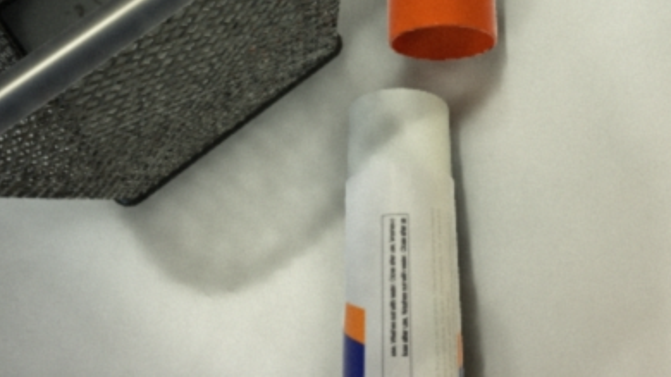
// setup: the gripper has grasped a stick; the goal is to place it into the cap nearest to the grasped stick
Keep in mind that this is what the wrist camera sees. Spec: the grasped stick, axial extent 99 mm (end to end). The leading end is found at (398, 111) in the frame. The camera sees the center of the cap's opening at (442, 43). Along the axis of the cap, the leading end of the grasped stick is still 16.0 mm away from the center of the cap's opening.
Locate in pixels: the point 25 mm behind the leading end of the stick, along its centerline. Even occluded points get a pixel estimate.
(400, 207)
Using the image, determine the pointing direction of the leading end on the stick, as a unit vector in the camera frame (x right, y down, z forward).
[-0.04, -0.87, 0.49]
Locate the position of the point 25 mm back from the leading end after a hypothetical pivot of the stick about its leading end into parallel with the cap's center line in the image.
(400, 212)
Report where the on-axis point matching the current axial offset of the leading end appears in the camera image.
(444, 105)
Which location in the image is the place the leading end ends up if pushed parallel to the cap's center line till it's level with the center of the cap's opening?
(397, 51)
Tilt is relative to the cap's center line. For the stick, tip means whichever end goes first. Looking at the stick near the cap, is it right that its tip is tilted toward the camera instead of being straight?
No
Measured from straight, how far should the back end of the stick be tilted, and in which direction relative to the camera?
12.3°, away from the camera
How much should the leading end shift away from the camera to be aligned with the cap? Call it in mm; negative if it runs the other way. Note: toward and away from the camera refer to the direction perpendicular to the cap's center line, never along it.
-5
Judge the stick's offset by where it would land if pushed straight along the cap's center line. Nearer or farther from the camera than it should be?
farther
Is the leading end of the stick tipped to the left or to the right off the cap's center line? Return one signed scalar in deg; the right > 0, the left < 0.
-0.2
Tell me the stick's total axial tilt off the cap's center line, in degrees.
12.3°
